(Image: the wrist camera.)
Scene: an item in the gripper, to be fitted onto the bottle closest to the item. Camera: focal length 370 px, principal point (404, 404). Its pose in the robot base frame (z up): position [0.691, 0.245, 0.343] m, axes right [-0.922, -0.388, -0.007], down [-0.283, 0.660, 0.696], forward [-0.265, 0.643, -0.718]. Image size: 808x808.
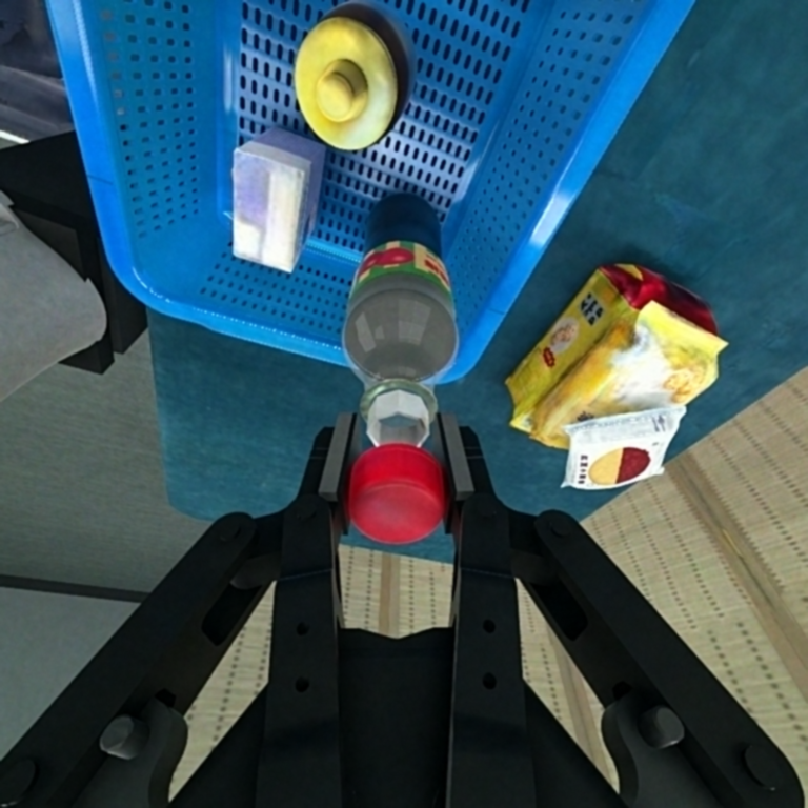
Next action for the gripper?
Swing the item's back end 13 degrees away from the viewer, pivoting on its leading end. Shift the item 7.1 mm away from the viewer. Then guide it straight on.
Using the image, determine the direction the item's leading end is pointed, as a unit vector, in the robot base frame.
[-0.07, 0.21, -0.98]
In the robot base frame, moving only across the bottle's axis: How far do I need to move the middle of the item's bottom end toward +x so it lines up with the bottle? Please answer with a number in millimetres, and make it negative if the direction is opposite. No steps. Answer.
-2.6
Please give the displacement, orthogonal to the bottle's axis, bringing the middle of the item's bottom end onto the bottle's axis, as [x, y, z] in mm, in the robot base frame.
[-2.6, 6.6, 0.0]
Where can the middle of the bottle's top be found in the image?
(398, 433)
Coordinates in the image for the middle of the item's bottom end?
(396, 478)
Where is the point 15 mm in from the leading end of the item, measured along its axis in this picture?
(396, 512)
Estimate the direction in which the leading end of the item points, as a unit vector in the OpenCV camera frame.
[-0.01, -0.52, 0.85]
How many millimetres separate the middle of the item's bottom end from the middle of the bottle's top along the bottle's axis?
26.6 mm
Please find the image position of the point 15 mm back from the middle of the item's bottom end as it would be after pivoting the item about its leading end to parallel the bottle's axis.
(395, 519)
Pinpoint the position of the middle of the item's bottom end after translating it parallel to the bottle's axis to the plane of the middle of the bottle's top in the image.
(398, 421)
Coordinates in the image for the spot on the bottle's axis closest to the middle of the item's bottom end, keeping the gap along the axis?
(396, 490)
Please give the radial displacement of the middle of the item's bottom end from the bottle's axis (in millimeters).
7.1 mm
